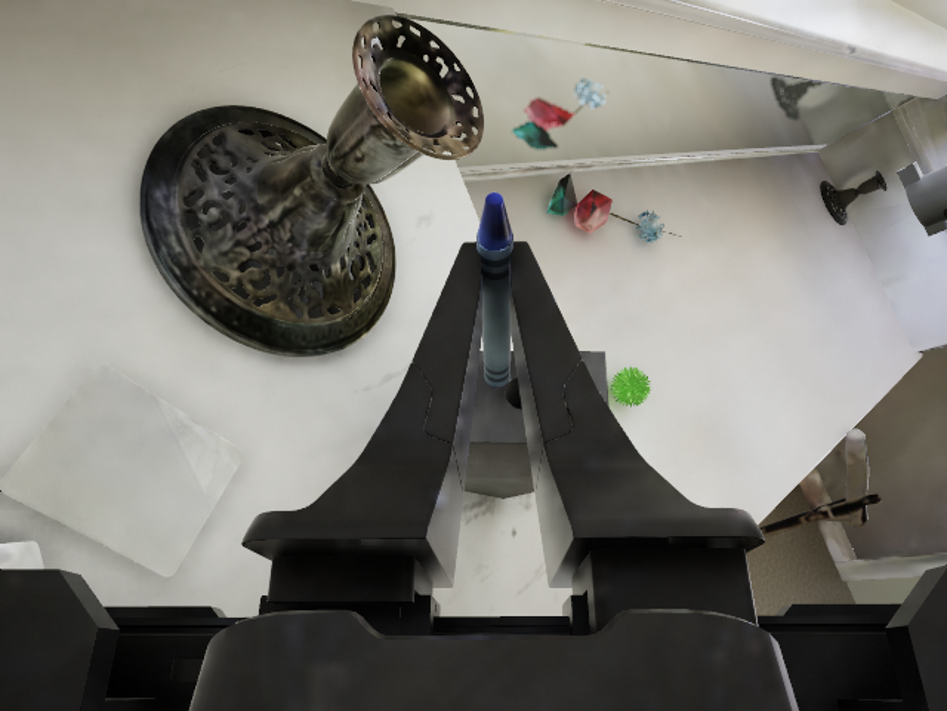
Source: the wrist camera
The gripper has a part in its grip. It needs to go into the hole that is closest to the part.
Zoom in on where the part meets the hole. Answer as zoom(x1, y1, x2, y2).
zoom(410, 290, 560, 440)
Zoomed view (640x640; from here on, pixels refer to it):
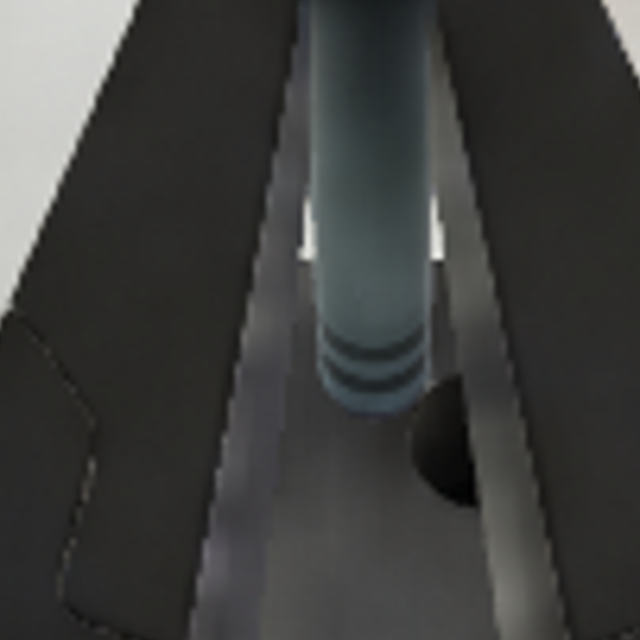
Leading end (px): (375, 377)
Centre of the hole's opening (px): (484, 438)
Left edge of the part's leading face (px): (323, 376)
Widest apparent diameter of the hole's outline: 152 px
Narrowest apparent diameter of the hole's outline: 138 px
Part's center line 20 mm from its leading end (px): (372, 249)
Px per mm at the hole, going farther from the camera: 12.6
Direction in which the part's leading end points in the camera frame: [0.04, 0.45, 0.89]
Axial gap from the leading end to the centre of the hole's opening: 5.2 mm
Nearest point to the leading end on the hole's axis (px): (485, 408)
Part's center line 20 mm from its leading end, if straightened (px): (371, 249)
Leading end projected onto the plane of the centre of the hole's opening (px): (376, 407)
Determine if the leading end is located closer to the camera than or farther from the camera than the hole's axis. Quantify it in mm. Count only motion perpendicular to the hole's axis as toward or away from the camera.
2.3 mm farther
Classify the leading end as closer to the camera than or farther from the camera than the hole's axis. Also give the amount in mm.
2.3 mm farther
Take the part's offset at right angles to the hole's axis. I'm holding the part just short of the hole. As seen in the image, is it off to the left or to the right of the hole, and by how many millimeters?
To the left, 7.9 mm
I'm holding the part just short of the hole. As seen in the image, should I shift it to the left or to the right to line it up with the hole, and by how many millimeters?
To the right, 7.9 mm
